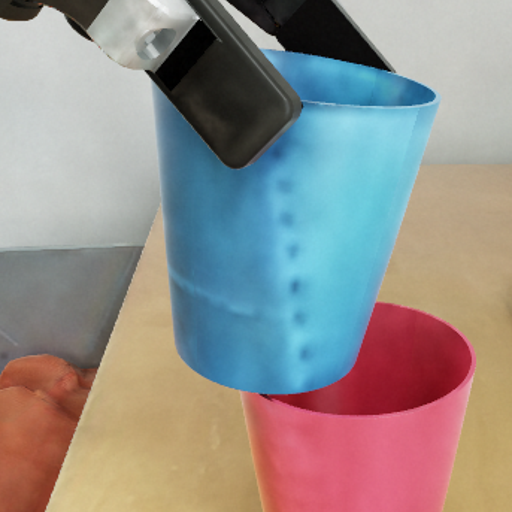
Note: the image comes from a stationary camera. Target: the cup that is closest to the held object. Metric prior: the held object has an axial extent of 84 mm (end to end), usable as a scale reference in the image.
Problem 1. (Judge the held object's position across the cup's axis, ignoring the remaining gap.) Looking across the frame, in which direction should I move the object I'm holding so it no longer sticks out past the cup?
To the right.
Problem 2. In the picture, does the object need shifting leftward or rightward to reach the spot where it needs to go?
It needs shifting rightward.
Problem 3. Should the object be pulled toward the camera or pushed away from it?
pushed
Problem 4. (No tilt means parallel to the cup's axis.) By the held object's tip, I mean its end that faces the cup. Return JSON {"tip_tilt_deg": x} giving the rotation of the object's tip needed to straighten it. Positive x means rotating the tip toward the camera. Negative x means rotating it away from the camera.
{"tip_tilt_deg": 2}
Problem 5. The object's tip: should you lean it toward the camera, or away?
toward
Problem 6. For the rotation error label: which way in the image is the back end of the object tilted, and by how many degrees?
Right, 8°
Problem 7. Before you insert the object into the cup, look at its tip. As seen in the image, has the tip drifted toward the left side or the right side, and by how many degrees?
The left side, 8 degrees
